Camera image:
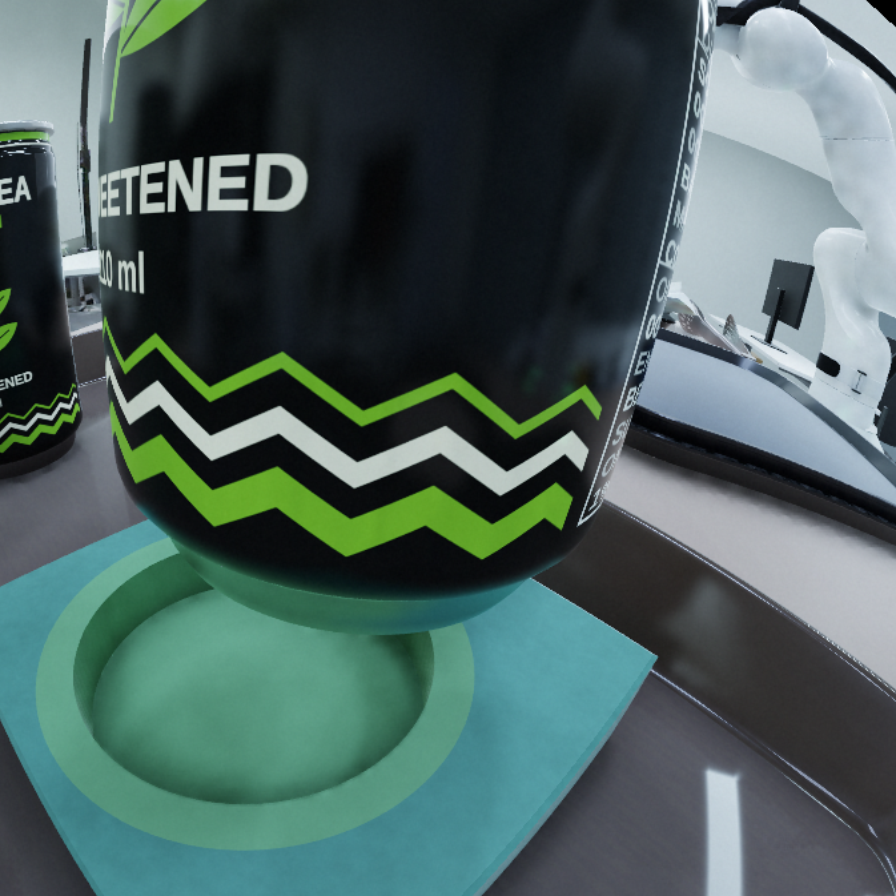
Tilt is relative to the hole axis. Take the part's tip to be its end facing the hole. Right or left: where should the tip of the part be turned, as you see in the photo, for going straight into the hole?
right
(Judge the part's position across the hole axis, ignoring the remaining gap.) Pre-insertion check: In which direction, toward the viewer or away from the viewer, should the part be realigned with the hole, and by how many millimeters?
Away from the viewer, 3 mm
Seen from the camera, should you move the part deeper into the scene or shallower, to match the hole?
Deeper
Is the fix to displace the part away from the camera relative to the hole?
Yes
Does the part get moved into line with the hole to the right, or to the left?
left
